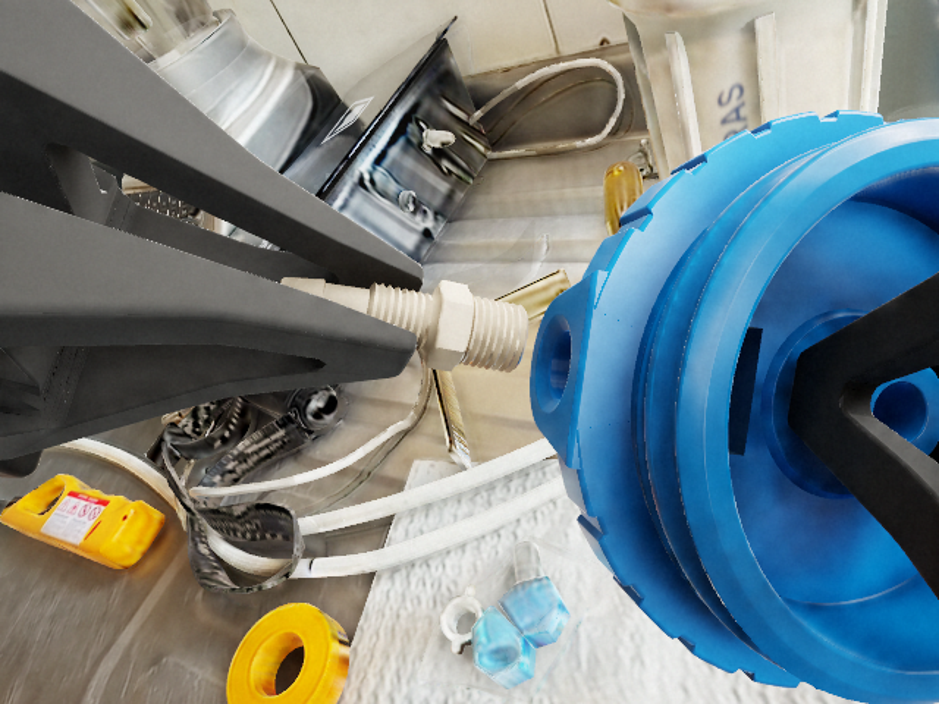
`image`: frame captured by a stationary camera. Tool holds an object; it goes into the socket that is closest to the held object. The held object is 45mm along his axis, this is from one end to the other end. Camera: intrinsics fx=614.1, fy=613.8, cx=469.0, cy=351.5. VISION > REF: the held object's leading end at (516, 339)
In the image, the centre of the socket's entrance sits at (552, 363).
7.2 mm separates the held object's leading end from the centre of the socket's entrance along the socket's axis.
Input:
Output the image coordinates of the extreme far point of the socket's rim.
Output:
(538, 361)
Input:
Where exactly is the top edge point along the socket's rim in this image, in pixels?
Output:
(558, 319)
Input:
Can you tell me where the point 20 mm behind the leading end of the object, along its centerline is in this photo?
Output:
(415, 320)
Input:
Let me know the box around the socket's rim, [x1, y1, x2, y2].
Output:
[537, 319, 569, 408]
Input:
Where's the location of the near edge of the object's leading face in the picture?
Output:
(528, 340)
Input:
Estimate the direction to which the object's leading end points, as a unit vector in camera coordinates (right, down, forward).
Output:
[0.95, 0.17, 0.25]
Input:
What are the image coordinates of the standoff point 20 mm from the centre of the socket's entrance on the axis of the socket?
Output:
(450, 349)
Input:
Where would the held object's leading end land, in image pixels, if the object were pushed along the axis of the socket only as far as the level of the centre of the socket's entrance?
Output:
(551, 344)
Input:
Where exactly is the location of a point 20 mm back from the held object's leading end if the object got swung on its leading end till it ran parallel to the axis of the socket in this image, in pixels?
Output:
(413, 324)
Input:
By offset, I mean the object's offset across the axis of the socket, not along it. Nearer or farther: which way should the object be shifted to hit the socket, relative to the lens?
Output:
Nearer
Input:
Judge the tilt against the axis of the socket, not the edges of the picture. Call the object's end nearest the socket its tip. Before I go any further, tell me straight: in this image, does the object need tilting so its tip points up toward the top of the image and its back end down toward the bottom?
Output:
Yes
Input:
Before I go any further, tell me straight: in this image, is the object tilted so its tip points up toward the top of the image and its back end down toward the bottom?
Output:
No
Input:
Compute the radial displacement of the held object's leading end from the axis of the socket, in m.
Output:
0.0041
